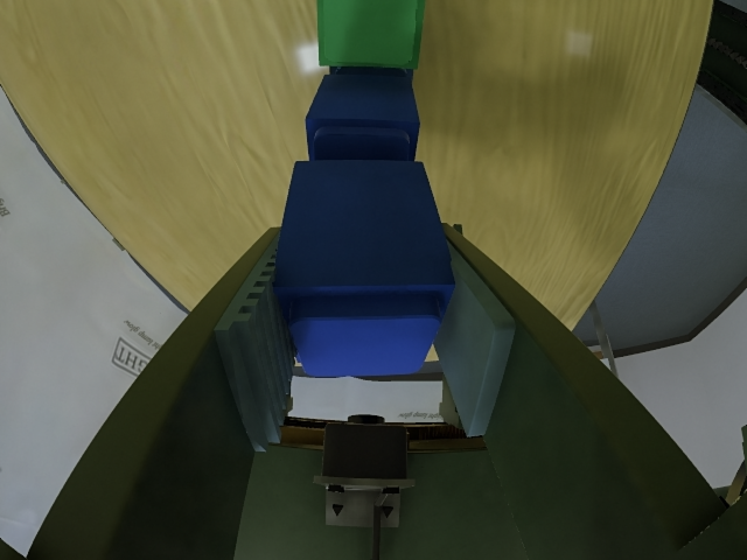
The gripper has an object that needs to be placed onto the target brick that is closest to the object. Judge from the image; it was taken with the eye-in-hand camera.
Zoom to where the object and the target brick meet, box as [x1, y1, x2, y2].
[190, 70, 570, 450]
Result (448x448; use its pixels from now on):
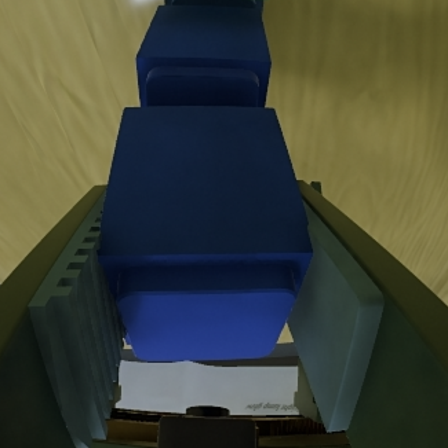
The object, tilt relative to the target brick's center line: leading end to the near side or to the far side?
far side
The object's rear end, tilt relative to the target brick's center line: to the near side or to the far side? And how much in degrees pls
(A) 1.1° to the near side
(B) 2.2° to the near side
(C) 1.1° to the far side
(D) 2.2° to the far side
B
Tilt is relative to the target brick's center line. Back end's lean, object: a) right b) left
a
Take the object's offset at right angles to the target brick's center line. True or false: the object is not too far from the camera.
False
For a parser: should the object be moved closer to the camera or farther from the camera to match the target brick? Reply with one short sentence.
It should be moved closer to the camera.
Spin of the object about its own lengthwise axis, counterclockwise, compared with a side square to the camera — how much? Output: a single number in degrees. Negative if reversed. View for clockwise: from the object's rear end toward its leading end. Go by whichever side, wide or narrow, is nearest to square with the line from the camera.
-2.9
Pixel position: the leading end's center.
(198, 162)
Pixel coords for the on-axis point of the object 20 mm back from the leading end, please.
(200, 227)
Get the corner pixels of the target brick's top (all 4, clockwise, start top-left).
(142, 75), (261, 79), (249, 165), (150, 161)
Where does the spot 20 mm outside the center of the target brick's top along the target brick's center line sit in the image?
(196, 178)
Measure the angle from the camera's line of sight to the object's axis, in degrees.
40.2
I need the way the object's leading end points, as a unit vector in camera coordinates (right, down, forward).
[-0.06, -0.79, 0.60]
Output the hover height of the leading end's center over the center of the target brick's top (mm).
10.6
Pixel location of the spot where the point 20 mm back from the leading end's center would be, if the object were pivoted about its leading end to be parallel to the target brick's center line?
(192, 229)
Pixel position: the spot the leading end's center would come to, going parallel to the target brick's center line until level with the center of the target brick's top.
(200, 135)
